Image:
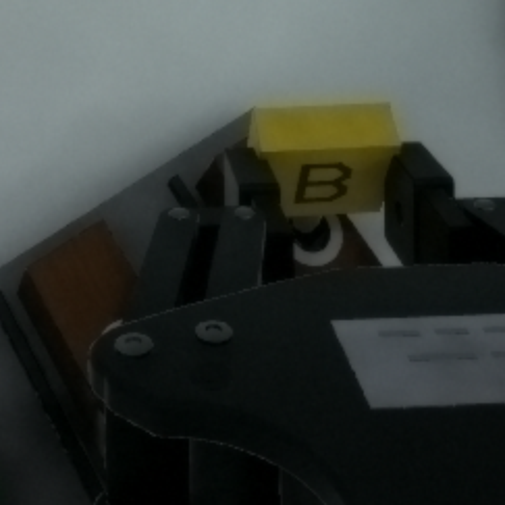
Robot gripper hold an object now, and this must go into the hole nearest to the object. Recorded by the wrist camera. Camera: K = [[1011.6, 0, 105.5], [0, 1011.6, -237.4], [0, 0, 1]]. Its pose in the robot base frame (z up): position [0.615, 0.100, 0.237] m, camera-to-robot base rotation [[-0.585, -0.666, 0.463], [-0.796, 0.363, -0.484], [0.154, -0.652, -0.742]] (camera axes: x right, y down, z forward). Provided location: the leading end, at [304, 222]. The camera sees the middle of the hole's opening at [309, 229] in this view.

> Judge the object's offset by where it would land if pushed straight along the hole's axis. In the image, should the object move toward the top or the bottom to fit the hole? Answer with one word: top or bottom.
bottom
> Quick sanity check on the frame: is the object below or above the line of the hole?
Above
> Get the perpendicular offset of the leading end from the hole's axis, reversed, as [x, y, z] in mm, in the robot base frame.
[-1.6, -0.9, 0.0]
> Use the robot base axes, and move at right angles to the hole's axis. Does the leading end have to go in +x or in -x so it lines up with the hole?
-x
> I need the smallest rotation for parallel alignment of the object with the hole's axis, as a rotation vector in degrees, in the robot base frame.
[1, -14, 0]
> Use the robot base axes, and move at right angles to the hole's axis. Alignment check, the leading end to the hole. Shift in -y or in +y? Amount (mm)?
-y, 0.9 mm
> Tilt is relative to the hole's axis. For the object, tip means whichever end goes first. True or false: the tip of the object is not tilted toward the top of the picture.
True
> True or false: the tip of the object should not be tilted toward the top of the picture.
False
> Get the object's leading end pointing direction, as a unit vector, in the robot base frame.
[-0.24, -0.01, -0.97]
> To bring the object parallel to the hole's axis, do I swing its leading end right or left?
left
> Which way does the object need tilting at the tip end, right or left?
Left
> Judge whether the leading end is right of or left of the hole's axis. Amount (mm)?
left, 1.7 mm
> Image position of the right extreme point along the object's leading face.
[316, 221]
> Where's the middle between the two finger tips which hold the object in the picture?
[322, 191]
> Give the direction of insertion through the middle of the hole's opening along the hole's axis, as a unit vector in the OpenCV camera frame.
[-0.15, 0.65, 0.74]
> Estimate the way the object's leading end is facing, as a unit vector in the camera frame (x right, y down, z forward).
[0.00, 0.79, 0.62]
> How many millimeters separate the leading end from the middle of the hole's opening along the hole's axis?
2.0 mm
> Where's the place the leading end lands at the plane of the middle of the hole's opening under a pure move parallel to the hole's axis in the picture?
[301, 225]
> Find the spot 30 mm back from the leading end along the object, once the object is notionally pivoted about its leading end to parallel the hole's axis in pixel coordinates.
[353, 170]
